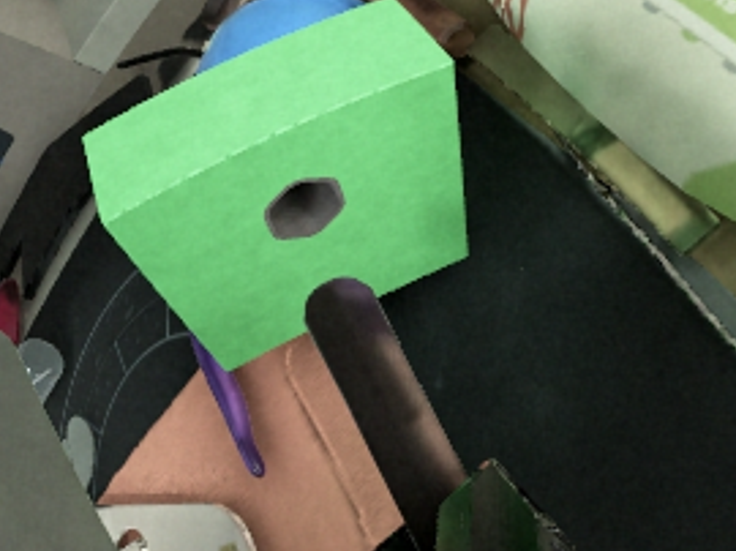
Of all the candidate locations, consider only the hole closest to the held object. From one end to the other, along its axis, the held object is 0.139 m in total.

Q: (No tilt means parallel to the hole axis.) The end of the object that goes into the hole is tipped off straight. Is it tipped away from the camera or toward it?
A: away
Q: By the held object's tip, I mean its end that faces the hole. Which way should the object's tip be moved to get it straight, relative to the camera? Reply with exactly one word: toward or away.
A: toward
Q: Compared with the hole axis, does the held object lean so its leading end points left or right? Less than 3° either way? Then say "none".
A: none
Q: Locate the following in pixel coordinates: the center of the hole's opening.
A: [305, 209]
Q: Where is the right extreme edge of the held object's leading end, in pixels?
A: [361, 281]
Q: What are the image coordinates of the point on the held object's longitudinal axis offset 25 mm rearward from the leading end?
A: [370, 371]
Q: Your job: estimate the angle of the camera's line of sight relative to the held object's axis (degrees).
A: 50
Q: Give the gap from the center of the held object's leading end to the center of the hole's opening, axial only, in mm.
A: 30.5
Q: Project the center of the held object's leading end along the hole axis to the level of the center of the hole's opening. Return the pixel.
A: [292, 215]
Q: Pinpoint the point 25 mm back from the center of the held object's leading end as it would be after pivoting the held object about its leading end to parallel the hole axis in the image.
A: [373, 376]
